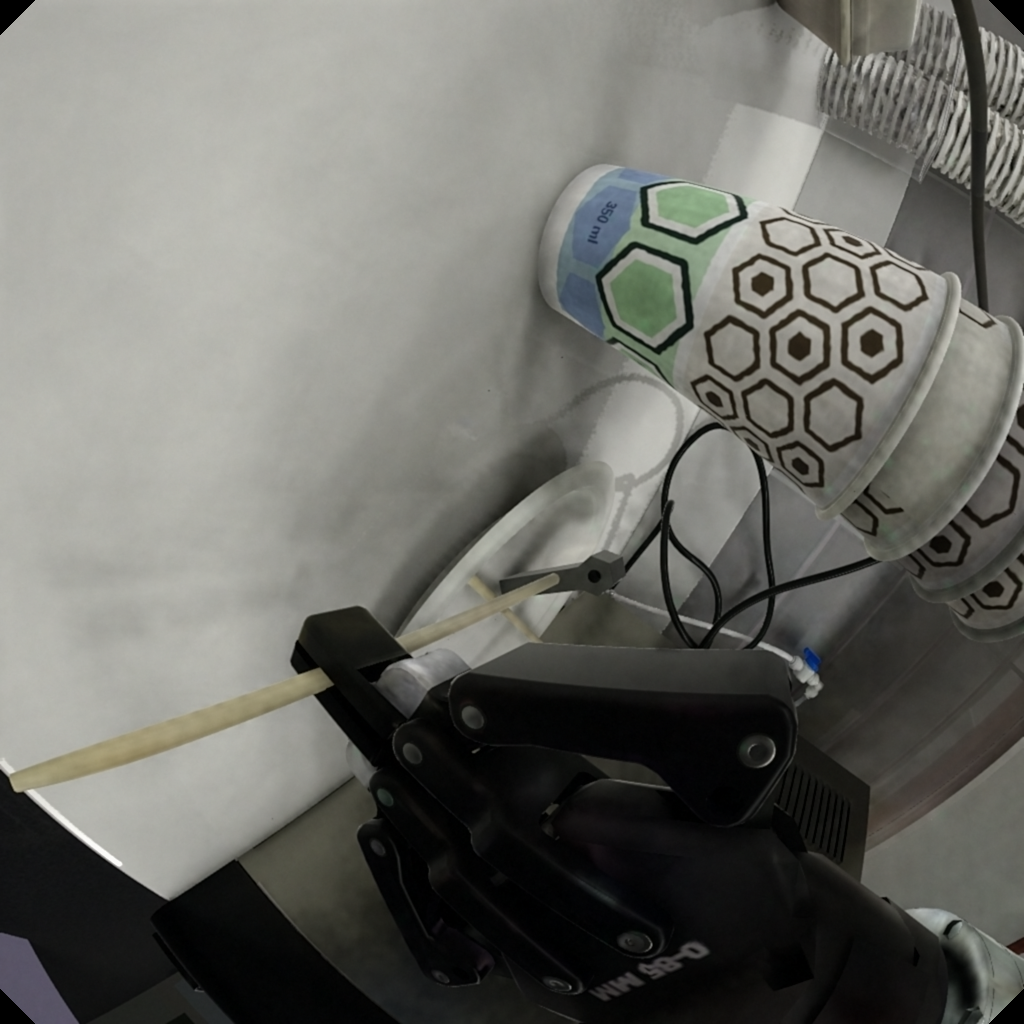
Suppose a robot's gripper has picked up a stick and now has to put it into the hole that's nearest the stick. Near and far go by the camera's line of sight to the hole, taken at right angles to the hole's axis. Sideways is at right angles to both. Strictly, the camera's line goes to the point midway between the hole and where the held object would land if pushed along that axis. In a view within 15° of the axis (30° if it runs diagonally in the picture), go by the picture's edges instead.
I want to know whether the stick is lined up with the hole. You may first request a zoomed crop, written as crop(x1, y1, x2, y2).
crop(520, 520, 620, 620)
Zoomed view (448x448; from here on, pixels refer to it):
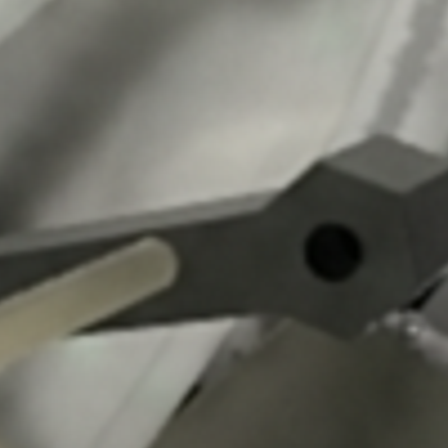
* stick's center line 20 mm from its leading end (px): [80, 297]
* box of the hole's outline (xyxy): [303, 222, 362, 282]
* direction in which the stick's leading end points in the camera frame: [0.46, -0.05, 0.89]
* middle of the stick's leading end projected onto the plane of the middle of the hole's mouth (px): [242, 224]
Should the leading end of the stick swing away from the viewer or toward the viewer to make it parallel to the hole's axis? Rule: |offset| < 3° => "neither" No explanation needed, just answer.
neither
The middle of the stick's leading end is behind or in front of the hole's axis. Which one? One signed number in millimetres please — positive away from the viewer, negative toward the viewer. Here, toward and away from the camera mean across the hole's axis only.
9
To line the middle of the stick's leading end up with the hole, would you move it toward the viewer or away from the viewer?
toward
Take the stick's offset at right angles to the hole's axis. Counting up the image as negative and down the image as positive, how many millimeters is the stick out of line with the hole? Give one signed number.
-8 mm
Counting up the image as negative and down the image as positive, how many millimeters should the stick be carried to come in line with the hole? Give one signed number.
+8 mm
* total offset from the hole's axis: 12 mm
